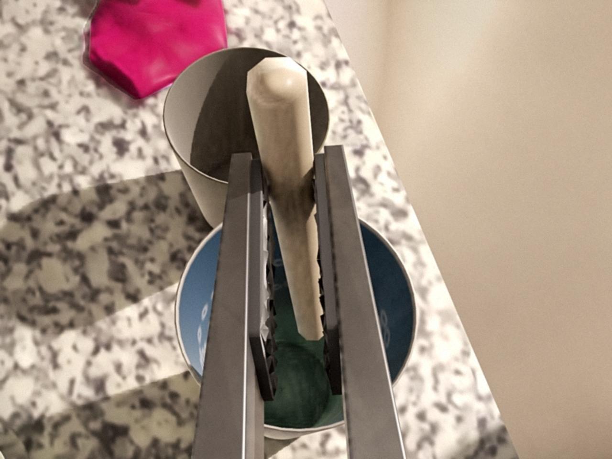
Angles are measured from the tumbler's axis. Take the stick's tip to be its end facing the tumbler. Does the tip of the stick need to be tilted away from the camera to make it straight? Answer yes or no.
no
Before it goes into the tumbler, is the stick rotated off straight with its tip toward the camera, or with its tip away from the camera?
It's rotated with its tip away from the camera.
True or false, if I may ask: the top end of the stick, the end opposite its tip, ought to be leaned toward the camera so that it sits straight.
False
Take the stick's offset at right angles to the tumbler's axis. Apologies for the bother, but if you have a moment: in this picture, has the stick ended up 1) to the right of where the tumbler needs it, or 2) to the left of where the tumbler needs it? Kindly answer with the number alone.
1
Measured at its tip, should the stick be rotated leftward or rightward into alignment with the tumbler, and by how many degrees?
Leftward, 7°
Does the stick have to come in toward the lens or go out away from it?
out
